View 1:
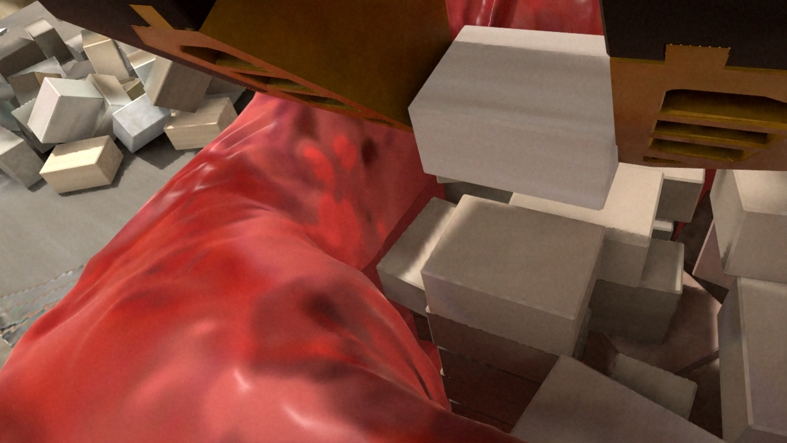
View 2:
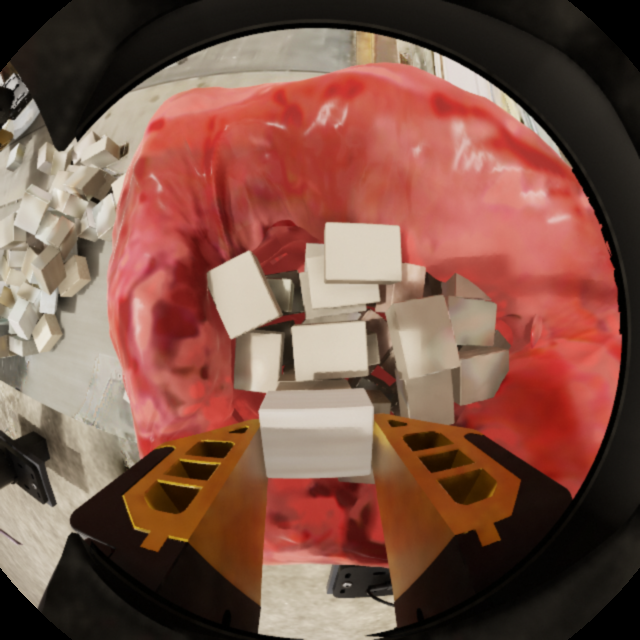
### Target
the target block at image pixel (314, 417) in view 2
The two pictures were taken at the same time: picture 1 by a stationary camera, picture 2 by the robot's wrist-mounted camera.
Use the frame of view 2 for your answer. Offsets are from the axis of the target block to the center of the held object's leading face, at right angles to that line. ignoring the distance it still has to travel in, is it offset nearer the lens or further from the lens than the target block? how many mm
nearer the lens, 7.5 mm
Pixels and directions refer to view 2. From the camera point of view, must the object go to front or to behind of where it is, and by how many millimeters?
To behind, 7.5 mm
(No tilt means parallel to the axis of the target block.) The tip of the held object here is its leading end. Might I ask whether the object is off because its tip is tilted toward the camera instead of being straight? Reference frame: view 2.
Yes
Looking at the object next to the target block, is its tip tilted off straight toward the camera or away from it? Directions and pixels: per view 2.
Its tip is tilted off toward the camera.
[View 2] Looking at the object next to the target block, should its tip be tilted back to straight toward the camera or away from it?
Its tip should be tilted back away from the camera.
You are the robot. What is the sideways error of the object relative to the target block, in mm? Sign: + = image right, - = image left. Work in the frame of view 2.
+0.9 mm
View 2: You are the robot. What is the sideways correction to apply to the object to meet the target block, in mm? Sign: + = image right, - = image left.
-0.9 mm
